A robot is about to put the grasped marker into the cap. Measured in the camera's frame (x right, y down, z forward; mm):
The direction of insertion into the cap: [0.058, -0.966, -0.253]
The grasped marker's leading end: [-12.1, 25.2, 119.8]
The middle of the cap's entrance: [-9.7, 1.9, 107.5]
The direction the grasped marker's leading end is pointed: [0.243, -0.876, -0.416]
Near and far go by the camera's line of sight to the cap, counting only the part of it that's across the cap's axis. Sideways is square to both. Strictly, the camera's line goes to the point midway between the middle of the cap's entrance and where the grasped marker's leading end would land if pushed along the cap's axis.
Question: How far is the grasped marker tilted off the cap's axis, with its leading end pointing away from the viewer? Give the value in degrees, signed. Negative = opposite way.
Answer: -11
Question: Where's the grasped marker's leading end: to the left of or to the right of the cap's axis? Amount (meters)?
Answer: 0.000 m
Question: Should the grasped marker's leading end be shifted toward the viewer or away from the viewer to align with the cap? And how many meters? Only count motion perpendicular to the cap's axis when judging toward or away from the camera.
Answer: toward, 0.006 m
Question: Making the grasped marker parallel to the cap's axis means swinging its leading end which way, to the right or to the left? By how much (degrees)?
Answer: left, 10°
